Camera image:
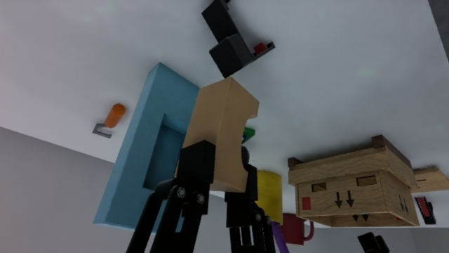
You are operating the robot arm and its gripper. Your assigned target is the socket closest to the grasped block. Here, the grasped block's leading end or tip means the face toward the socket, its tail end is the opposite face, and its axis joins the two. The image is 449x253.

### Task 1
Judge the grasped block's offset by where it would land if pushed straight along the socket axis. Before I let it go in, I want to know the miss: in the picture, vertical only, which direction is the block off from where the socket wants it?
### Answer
Up
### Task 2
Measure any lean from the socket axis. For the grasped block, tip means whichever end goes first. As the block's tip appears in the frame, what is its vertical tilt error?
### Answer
Tip tilted up
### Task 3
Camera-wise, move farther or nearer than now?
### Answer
Farther
